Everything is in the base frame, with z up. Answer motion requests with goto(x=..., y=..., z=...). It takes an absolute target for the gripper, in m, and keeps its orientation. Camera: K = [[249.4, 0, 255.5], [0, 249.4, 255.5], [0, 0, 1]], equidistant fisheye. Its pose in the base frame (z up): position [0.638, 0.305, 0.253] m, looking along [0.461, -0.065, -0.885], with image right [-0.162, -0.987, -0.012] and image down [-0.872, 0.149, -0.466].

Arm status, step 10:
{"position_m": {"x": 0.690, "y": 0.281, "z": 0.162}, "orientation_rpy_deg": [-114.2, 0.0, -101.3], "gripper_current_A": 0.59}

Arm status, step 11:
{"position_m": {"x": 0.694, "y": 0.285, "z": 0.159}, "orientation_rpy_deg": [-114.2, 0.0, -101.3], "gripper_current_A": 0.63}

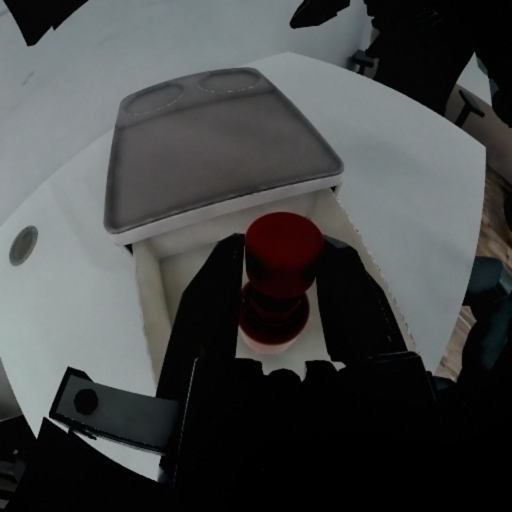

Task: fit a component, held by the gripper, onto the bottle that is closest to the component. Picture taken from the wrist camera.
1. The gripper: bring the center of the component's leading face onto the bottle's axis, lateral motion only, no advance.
goto(x=0.689, y=0.288, z=0.159)
